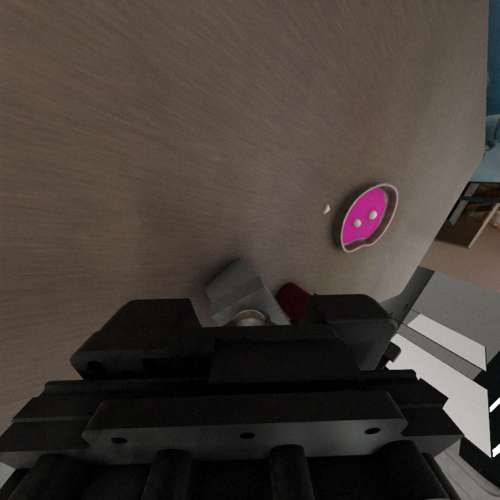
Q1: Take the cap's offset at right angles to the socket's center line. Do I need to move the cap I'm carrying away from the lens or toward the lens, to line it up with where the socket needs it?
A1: I need to move it away from the lens.
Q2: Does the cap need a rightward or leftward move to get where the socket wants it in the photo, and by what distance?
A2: Rightward, 4 mm
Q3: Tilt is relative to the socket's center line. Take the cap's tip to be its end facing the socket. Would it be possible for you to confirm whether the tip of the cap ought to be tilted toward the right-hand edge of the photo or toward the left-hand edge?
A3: It ought to be tilted toward the left-hand edge.
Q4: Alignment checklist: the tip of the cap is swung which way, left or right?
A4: right
